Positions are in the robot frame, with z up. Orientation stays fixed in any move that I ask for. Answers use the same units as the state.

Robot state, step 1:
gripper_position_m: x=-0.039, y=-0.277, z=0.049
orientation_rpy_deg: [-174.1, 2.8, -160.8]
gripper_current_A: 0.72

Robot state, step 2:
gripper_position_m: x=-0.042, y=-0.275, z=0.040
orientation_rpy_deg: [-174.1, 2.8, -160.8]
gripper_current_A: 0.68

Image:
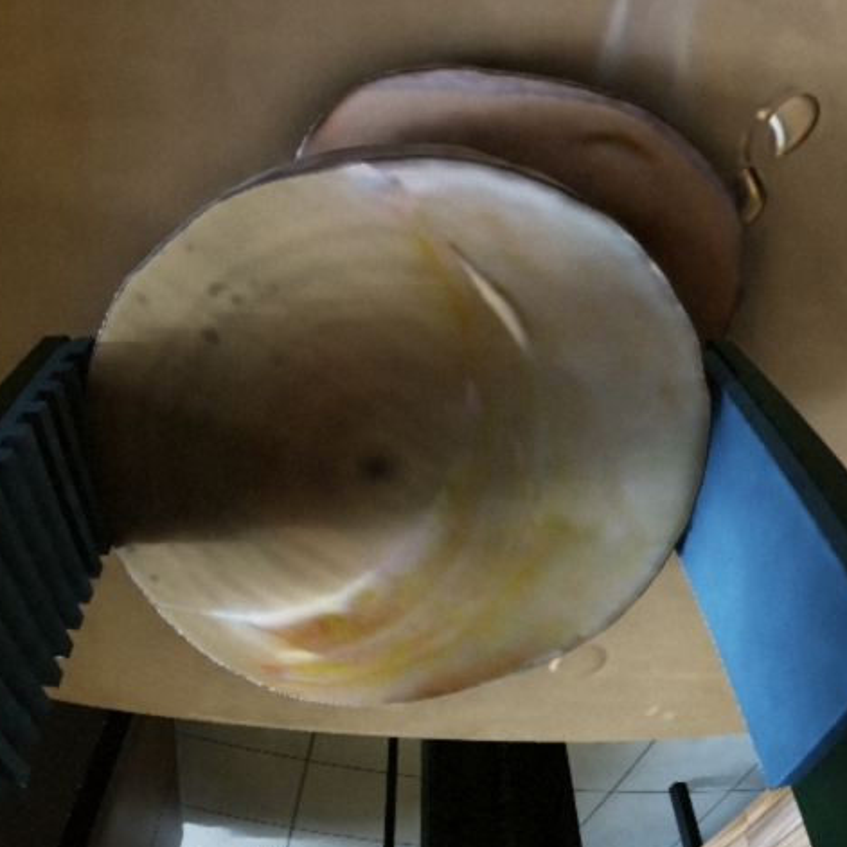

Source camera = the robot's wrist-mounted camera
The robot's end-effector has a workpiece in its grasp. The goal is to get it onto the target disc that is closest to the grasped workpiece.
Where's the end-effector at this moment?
x=-0.042, y=-0.275, z=0.040
